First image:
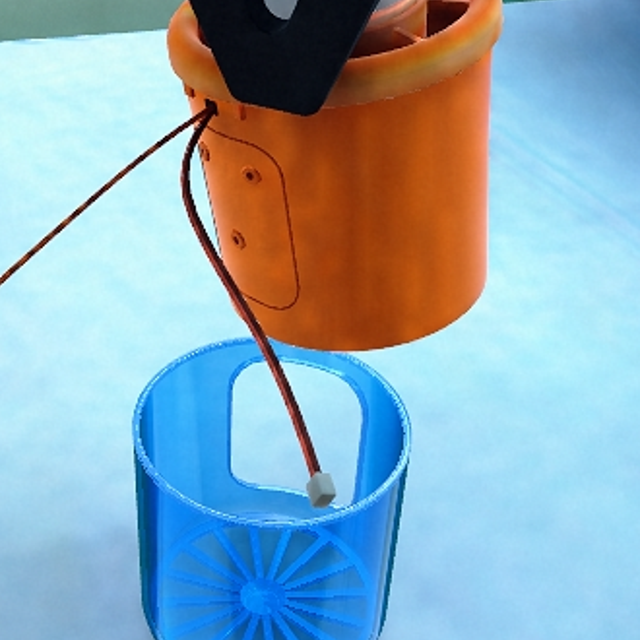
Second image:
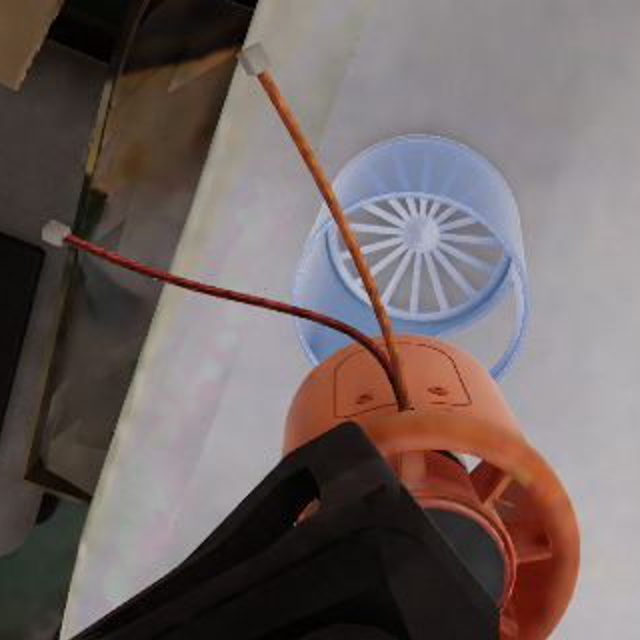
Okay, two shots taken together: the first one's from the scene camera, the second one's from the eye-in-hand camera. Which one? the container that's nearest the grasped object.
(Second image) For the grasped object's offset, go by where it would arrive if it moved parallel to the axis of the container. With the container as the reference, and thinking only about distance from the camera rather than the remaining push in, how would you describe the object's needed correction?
Closer to the camera
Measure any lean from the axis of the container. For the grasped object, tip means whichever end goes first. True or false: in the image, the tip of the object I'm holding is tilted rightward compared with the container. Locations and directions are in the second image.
False
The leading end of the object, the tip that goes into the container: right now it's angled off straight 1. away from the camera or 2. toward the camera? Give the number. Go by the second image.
1
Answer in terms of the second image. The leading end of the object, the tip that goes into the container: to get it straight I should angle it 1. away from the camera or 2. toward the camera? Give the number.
2
